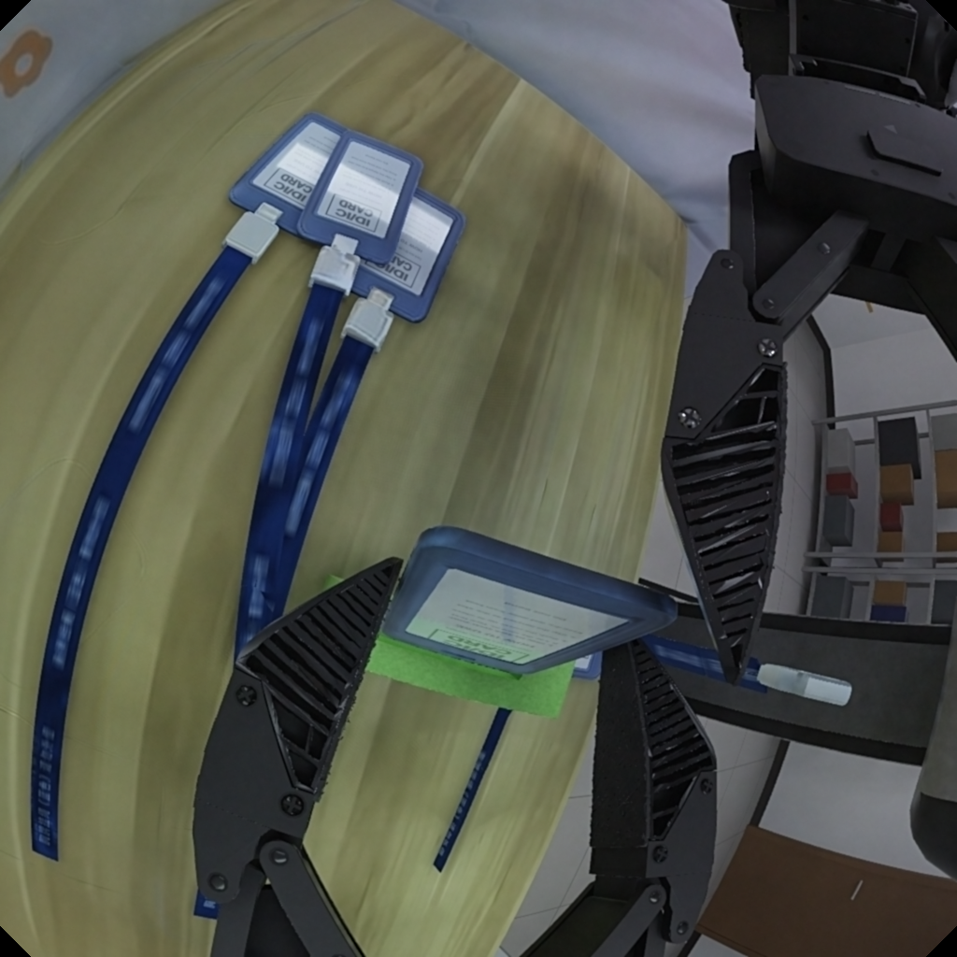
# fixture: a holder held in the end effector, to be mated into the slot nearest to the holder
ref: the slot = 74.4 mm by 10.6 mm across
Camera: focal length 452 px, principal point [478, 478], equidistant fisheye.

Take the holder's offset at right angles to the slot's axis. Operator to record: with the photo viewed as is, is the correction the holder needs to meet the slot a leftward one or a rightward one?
Leftward

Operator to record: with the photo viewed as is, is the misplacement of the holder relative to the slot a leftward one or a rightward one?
Rightward

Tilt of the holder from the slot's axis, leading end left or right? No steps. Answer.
Left

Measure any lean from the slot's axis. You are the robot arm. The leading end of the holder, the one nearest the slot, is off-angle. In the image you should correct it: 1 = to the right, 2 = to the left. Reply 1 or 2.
1

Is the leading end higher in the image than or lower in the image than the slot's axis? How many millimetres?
0 mm

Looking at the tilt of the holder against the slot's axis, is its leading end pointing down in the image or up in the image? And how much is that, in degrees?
19° down

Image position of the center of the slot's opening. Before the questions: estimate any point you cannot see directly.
[447, 649]

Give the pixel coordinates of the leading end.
[454, 652]

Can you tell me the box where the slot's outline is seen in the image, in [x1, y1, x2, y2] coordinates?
[364, 613, 527, 680]

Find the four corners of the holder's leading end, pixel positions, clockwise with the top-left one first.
[390, 626], [519, 664], [517, 674], [387, 637]

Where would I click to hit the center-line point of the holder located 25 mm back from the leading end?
[470, 642]

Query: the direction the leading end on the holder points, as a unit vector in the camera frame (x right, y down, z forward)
[-0.28, 0.50, 0.82]

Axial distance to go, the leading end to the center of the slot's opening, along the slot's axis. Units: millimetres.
Can't tell exactly from nearly end-on: probably 0 to 12 mm. A look from the side would settle it.

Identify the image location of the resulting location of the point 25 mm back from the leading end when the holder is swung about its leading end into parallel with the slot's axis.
[465, 663]

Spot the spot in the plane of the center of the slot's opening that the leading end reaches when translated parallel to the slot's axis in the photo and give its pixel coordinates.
[453, 650]

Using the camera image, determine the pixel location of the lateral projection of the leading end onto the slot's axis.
[449, 651]

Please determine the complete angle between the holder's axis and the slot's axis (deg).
20
